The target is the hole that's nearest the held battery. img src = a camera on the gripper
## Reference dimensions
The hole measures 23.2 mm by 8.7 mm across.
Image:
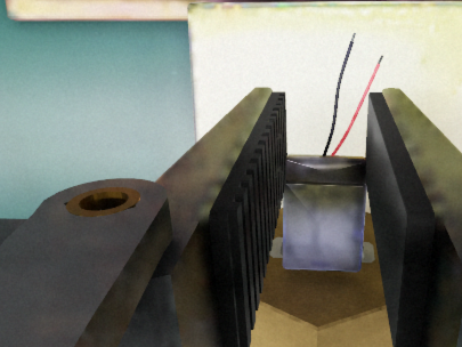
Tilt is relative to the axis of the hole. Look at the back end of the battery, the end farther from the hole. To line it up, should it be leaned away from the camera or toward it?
Toward it

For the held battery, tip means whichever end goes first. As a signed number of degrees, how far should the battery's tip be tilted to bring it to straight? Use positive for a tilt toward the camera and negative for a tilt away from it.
-8.6°

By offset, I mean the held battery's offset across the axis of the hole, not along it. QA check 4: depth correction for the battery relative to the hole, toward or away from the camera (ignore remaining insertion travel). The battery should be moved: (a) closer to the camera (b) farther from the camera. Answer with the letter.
b

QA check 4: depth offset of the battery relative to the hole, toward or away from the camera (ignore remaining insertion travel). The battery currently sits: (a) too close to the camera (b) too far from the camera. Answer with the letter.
a
